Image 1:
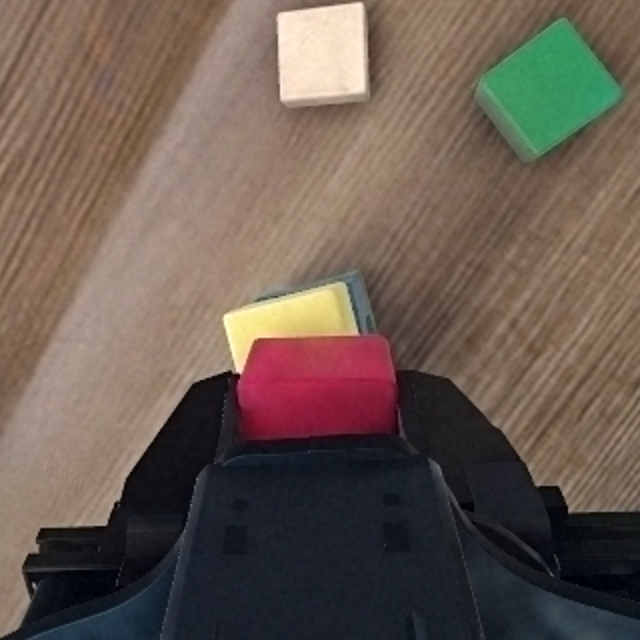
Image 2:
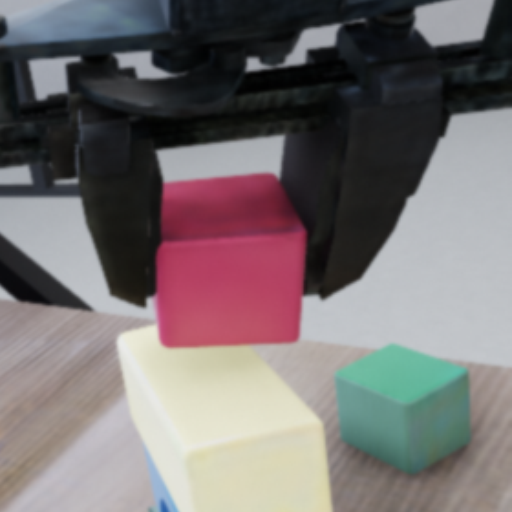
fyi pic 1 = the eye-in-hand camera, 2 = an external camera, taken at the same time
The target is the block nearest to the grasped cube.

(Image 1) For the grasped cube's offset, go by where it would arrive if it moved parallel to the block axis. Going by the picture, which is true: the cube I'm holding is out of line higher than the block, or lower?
higher

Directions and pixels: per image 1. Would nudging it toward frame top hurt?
Yes

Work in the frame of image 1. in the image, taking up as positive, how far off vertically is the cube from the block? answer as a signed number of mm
+8 mm

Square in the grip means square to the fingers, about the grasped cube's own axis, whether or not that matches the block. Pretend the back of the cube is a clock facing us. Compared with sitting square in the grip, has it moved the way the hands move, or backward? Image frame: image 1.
It has moved the way the hands move, 2°.

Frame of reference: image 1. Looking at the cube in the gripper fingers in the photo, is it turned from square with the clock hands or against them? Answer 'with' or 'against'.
with

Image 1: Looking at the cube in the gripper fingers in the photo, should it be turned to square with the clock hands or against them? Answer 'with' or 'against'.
against

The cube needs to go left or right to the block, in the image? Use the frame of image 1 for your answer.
Left

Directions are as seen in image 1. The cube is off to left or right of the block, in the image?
Right

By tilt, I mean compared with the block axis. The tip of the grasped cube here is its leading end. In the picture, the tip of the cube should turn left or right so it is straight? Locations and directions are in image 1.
right

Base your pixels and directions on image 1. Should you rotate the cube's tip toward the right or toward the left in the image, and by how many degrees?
Toward the right, 7°

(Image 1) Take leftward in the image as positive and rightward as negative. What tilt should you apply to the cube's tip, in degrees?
-7°

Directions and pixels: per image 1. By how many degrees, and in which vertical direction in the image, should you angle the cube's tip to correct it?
10° down

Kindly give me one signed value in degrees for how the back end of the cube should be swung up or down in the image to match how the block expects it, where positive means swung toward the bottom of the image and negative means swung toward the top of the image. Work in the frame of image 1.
-10°

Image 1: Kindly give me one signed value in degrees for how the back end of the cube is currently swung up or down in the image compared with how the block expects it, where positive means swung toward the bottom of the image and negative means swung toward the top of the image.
+10°

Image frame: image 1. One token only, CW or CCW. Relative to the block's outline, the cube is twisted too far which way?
CW

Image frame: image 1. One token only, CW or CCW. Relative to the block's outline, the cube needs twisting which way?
CCW

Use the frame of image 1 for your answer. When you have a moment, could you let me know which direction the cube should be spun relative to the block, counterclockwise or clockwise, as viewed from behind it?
Counterclockwise
